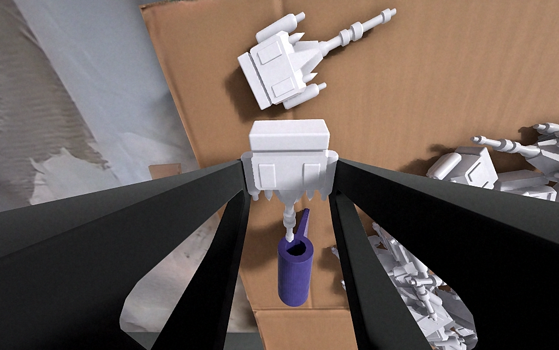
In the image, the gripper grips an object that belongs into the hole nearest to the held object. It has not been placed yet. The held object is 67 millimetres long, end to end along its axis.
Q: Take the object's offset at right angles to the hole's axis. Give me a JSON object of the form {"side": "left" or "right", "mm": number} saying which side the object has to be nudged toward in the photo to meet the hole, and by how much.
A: {"side": "right", "mm": 3.4}

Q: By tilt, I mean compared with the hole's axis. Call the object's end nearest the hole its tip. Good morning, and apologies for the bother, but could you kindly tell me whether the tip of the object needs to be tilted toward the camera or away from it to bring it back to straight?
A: Toward
